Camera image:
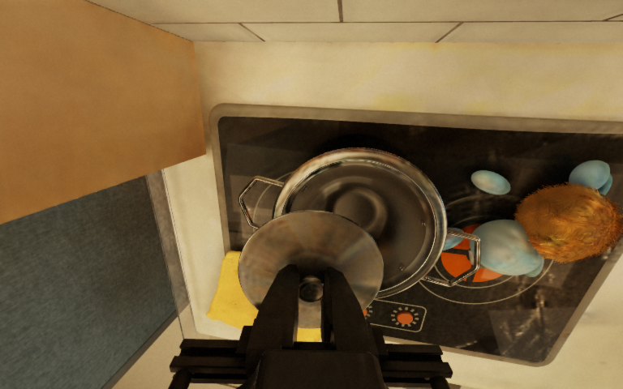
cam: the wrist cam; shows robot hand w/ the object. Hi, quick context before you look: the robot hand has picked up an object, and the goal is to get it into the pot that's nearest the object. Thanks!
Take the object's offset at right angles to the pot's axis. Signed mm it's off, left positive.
21.1 mm
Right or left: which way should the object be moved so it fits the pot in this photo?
right
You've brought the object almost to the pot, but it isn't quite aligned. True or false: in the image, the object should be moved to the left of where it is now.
False
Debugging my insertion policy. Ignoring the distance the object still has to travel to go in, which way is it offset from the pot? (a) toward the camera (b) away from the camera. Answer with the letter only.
b
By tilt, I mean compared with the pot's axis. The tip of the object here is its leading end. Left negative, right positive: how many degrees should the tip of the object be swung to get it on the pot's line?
10°
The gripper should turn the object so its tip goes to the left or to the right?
So the tip goes to the right.
